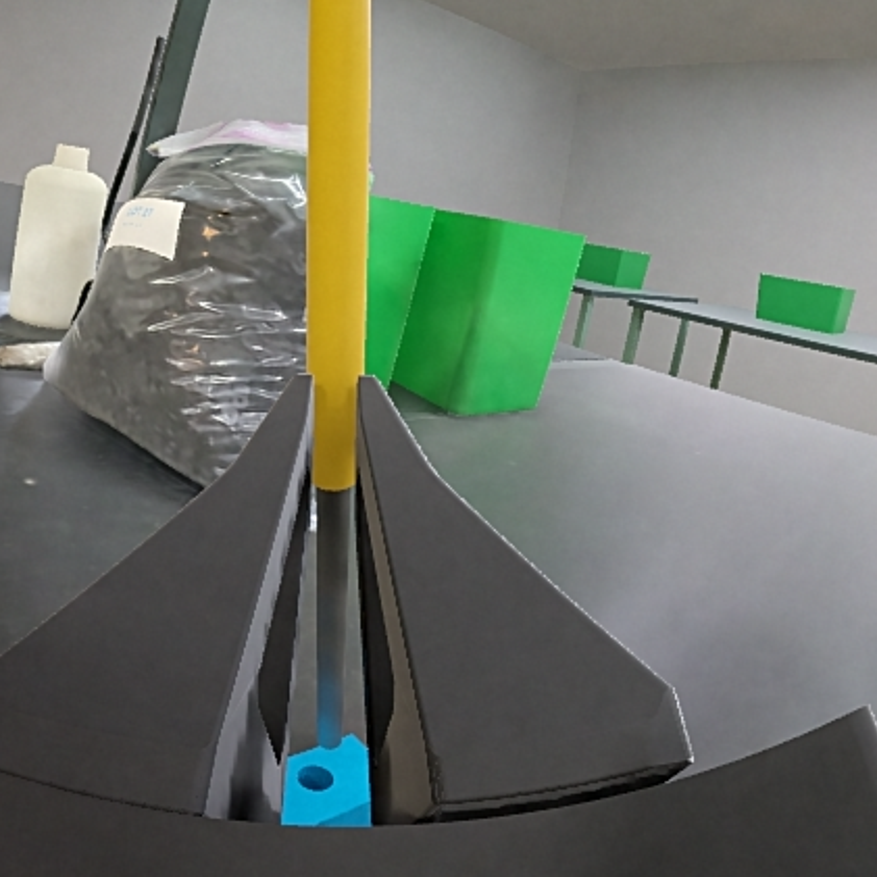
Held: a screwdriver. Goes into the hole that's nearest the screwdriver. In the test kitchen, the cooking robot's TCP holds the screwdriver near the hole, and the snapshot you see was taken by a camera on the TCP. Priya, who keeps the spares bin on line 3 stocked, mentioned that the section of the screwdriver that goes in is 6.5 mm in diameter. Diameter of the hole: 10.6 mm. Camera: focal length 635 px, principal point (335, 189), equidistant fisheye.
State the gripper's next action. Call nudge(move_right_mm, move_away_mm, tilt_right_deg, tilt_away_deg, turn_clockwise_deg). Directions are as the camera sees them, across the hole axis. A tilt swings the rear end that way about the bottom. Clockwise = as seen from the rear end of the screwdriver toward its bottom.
nudge(-0.8, 1.4, 8, 10, 0)
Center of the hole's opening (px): (315, 778)
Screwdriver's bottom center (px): (329, 741)
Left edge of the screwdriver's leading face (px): (317, 739)
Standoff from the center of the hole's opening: 20.6 mm
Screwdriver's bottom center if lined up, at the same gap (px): (327, 737)
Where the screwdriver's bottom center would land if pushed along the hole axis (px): (317, 782)
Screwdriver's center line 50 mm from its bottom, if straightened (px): (367, 610)
